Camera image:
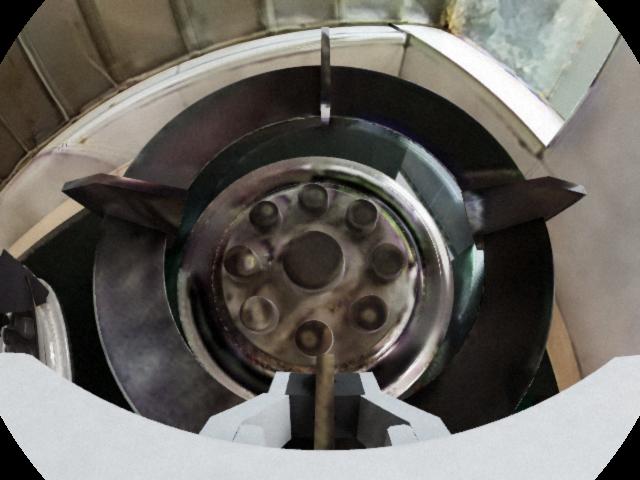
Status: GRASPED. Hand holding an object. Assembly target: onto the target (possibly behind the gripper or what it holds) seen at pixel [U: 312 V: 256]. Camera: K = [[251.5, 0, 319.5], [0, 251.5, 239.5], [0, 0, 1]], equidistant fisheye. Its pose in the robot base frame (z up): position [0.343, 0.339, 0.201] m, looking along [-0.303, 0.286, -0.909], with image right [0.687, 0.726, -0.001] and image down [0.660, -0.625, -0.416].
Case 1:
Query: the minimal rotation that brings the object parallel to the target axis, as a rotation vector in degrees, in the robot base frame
[-1, 0, 0]

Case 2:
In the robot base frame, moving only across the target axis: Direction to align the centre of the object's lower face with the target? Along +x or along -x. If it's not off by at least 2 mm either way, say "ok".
-x

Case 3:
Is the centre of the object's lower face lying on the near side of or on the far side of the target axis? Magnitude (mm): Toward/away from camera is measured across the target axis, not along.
3 mm to the near side

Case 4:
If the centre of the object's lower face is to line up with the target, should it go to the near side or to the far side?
far side

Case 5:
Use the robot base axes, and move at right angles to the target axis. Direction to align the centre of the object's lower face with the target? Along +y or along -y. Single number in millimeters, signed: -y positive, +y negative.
4

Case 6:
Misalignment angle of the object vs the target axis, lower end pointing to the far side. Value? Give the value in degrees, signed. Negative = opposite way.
0

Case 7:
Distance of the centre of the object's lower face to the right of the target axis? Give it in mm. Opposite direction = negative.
8

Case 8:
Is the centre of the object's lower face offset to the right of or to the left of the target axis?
right

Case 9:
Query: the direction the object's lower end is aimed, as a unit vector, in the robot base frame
[0.00, 0.01, -1.00]
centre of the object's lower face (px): (324, 246)
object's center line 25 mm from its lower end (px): (325, 226)
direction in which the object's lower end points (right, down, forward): [0.01, 0.41, 0.91]
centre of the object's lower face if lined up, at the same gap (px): (311, 242)
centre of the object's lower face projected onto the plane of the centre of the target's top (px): (324, 260)
